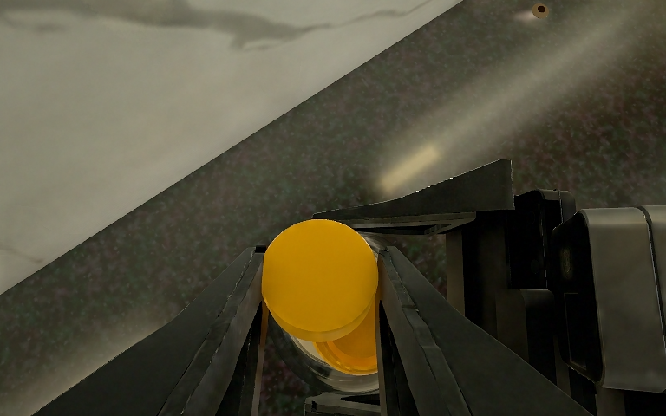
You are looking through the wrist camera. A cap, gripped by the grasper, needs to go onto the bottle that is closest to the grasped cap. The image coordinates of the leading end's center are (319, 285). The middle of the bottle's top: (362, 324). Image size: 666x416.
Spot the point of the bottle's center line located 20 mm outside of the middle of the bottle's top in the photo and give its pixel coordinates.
(370, 332)
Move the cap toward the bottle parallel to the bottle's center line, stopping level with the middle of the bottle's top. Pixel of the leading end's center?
(320, 285)
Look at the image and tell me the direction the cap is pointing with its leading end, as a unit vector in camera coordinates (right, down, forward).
[-0.02, 0.45, 0.89]
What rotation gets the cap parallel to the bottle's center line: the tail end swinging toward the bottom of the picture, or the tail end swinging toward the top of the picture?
down
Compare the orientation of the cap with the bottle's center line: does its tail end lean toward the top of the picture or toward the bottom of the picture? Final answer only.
up
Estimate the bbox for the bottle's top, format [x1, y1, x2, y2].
[317, 278, 407, 372]
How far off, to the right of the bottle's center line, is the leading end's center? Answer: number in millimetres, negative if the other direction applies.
-12
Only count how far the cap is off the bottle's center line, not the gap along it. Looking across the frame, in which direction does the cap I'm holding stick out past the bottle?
To the left.
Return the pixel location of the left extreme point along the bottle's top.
(317, 324)
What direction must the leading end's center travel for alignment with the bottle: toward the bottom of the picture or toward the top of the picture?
down
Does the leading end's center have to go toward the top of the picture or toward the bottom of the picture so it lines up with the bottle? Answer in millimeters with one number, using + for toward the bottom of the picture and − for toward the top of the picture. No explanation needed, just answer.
11
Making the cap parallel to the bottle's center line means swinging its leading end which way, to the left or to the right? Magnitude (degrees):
0 degrees
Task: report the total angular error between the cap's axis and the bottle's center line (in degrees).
15
